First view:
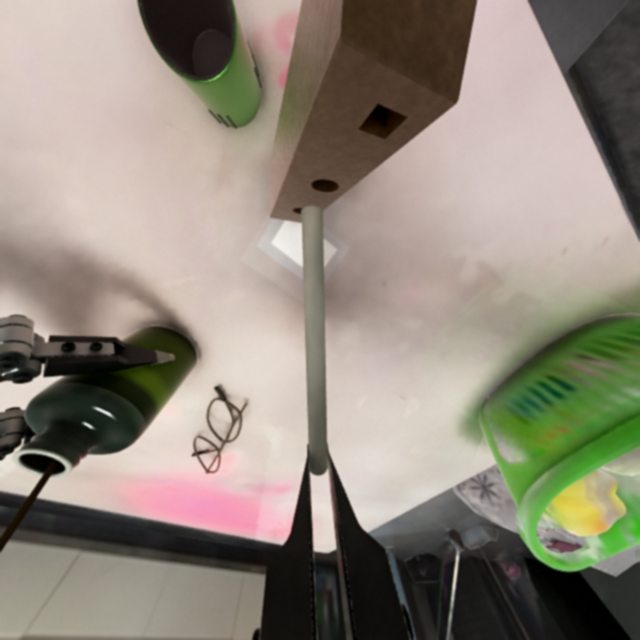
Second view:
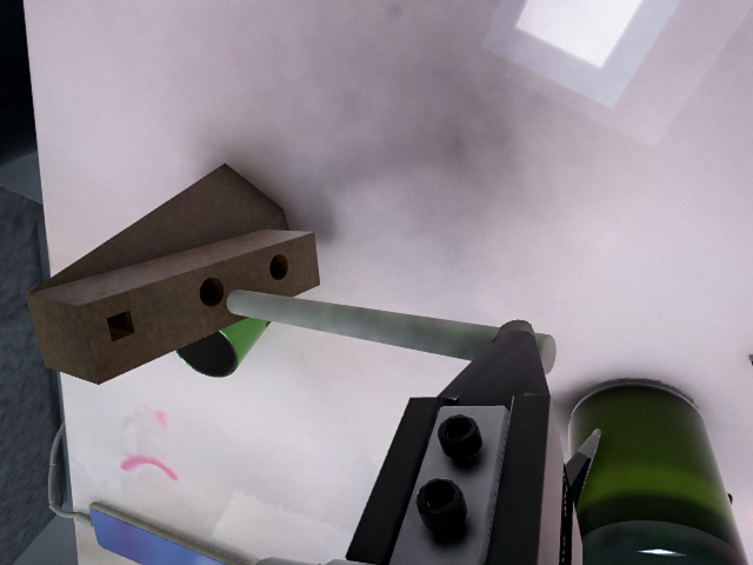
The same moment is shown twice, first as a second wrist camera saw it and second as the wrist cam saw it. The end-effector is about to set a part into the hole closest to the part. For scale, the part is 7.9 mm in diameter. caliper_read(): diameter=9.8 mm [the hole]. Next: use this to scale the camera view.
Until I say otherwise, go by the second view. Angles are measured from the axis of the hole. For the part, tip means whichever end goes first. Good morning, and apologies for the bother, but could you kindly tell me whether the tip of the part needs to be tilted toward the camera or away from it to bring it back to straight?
Toward
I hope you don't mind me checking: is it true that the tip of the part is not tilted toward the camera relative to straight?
Yes
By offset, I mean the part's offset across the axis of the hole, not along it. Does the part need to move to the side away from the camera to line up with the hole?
No
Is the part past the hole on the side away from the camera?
Yes
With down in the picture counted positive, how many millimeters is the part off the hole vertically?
1.9 mm
